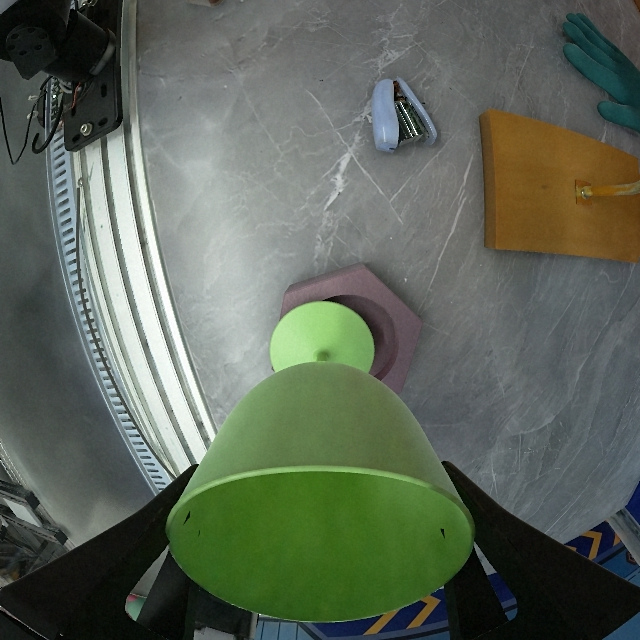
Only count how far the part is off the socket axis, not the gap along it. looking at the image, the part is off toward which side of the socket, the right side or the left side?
the left side
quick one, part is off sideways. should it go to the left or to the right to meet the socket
to the right
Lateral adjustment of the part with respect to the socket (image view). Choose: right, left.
Right
